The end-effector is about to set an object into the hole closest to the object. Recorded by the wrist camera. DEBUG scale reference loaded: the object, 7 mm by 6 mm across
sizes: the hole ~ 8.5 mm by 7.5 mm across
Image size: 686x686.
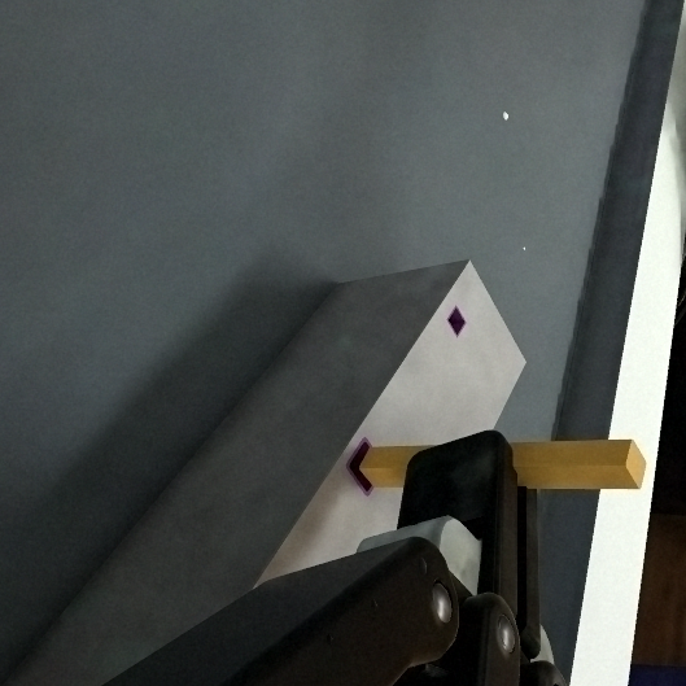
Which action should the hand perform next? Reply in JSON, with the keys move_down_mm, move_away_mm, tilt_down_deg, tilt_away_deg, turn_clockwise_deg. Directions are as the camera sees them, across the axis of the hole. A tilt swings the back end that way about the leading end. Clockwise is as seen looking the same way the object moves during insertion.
{"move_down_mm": -0.1, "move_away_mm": 0.2, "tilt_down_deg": 0, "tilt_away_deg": 0, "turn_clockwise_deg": 5}
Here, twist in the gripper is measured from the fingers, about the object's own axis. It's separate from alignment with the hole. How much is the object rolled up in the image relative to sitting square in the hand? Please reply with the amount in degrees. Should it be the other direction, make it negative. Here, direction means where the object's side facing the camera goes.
0
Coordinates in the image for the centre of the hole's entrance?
(366, 466)
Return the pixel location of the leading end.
(372, 467)
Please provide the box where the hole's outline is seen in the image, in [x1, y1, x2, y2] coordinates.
[348, 440, 383, 492]
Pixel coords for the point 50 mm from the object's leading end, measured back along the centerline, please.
(573, 464)
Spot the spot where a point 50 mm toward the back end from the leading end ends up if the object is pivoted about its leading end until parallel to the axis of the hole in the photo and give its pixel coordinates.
(572, 466)
